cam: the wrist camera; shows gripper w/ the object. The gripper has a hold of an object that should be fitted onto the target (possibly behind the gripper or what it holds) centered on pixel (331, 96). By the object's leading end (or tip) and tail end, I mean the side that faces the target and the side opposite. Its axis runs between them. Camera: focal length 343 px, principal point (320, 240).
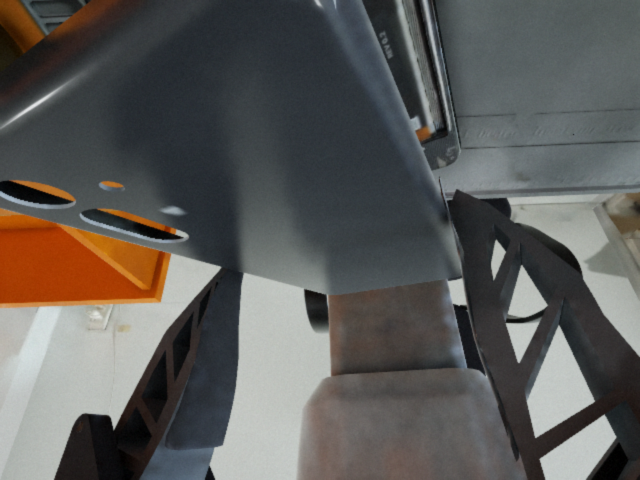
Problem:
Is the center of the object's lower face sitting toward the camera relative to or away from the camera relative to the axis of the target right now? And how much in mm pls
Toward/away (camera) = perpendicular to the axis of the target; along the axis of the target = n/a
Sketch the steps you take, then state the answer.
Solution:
Leading end at (323, 233), target at (331, 96)
Gap along the axis ≈ 54.7 mm
Pushed straight on, it lands at (319, 117)
Its miss has a component of 20.3 px away from the camera
Scale that way ≈ 2.11 px/mm
Offset = 20.3 / 2.11 = 9.6 mm
=> away, 9.6 mm
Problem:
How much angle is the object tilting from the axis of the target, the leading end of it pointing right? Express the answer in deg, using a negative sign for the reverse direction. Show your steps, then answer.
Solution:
Leading end at (323, 233)
10 mm back along its center line: (325, 262)
If it were straight, that would be at (324, 260)
The difference has a component of 1.1 px right
At about 3.17 px/mm, that's 1.1 / 3.17 = 0.3 mm
Its tail end leans asin(0.3 / 10) = 2° that way, so its leading end points left
=> -2
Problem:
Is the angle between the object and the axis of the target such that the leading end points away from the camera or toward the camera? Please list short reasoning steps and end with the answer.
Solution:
If it were straight, the object would be seen about 59° from end-on
It's seen about 71° from end-on
Its tail end leans 71 - 59 = 12° away from the camera, so its leading end points toward the camera
=> toward
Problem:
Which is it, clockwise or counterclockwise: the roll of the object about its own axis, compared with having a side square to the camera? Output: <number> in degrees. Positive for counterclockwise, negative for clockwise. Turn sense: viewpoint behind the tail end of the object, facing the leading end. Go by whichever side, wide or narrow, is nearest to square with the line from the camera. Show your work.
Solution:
Across its leading end, its midline runs from (231, 254) to (445, 204)
Square to the camera, that would run from (206, 242) to (441, 224)
So it's rolled about 25° counterclockwise
=> 25
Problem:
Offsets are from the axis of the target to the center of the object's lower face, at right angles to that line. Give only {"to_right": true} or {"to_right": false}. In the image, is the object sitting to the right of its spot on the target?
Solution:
{"to_right": false}
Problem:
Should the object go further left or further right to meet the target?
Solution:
right
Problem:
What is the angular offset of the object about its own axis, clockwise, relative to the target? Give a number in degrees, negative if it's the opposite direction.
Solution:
-1
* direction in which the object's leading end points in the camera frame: [-0.07, -0.95, 0.31]
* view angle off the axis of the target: 38 degrees
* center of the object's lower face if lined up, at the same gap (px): (339, 216)
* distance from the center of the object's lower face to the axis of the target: 11.0 mm
